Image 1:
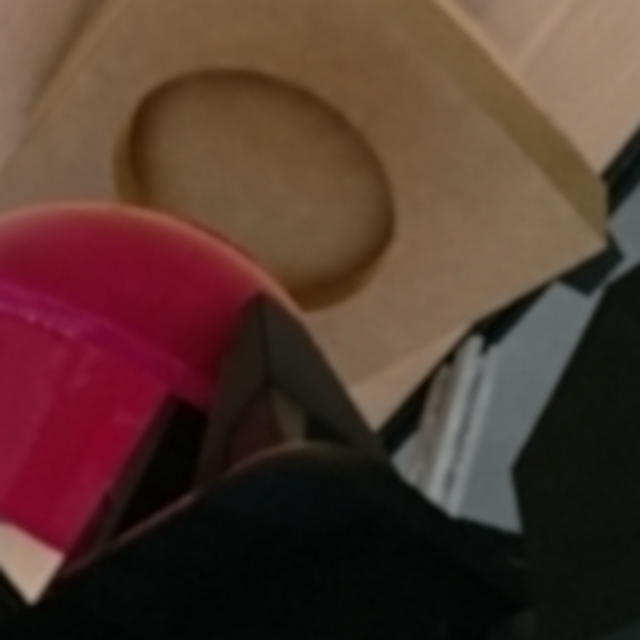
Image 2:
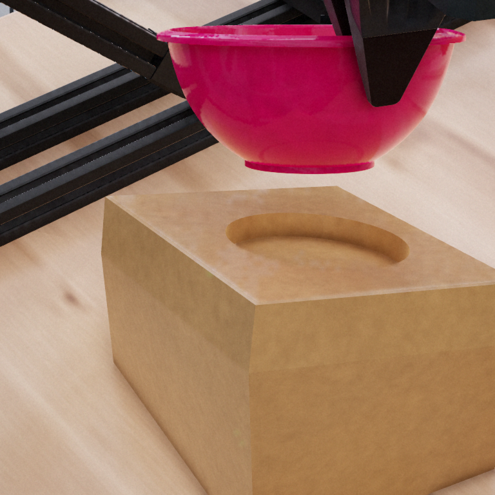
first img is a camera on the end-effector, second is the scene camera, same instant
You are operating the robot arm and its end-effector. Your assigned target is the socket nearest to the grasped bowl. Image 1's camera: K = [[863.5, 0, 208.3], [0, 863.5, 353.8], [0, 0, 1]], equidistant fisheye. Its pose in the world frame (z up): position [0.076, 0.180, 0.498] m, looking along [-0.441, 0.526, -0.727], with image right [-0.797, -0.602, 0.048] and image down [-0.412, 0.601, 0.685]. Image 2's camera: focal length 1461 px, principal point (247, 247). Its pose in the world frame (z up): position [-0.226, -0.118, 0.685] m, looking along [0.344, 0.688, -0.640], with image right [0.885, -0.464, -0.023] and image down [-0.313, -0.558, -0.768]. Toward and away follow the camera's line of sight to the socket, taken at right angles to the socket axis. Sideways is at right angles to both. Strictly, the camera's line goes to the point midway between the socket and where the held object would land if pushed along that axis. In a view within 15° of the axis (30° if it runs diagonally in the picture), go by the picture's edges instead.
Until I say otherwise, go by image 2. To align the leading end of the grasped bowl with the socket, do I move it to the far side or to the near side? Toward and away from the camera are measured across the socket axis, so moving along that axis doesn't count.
near side

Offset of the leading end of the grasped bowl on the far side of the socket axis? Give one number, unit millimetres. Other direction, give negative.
7.7

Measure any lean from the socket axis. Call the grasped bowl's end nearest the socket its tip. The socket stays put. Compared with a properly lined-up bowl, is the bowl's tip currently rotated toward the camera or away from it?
The tip is rotated 6° toward the camera.

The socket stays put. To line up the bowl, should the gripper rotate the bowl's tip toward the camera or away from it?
Rotate the tip 6° away from the camera.
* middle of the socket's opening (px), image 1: (247, 201)
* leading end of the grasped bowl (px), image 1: (187, 295)
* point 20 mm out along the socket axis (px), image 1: (219, 251)
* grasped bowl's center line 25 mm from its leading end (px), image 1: (138, 379)
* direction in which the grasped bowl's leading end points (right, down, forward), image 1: [0.41, -0.75, 0.52]
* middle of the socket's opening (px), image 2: (317, 239)
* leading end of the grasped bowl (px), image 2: (309, 165)
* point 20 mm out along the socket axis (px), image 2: (323, 189)
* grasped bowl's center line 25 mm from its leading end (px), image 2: (310, 100)
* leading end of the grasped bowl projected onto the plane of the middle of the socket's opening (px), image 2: (301, 232)
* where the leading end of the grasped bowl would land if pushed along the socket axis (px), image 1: (228, 225)
